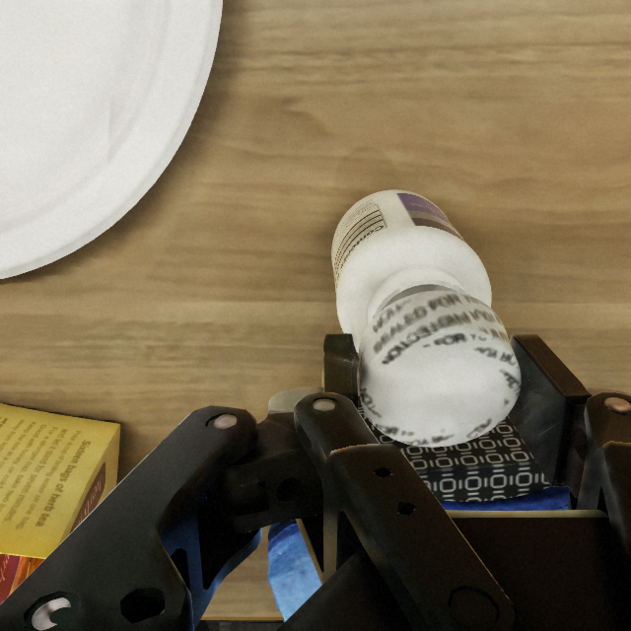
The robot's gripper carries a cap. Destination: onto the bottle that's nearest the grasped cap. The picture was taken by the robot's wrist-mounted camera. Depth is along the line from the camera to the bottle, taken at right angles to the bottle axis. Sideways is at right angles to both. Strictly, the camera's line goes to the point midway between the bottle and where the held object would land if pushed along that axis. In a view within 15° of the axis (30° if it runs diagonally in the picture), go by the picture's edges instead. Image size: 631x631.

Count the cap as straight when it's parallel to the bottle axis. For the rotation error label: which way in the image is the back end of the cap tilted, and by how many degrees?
Left, 6°
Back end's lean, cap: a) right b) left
b
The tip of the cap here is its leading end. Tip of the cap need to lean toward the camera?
No
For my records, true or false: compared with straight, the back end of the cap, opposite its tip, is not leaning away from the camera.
False
